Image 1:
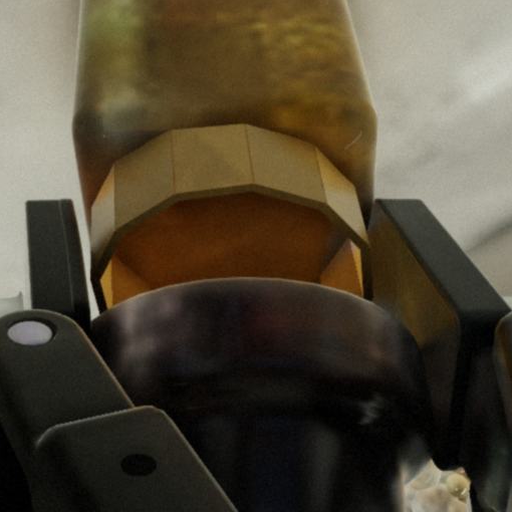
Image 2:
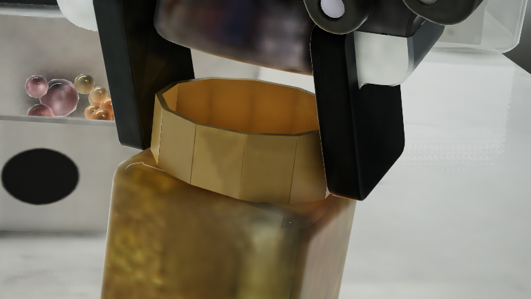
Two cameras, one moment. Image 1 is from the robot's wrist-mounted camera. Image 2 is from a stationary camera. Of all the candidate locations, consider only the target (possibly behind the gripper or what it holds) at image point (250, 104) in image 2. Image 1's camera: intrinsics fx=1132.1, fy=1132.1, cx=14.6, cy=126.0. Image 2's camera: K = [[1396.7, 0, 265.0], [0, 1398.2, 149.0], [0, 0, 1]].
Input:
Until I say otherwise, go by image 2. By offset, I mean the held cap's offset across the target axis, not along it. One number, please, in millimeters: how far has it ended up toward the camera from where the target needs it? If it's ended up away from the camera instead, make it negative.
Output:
-3.2 mm

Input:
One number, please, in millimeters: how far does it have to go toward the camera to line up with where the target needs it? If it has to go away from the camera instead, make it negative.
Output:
+3.2 mm

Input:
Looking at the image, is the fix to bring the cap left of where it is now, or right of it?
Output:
The fix is to bring it left.

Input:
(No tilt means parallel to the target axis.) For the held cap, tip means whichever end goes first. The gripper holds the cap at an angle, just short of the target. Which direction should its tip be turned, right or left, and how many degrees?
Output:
Right, 5 degrees

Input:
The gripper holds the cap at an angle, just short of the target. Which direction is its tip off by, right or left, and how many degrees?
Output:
Left, 5 degrees

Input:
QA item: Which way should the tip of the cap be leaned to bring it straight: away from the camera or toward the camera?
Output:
The tip should be leaned 9° away from the camera.
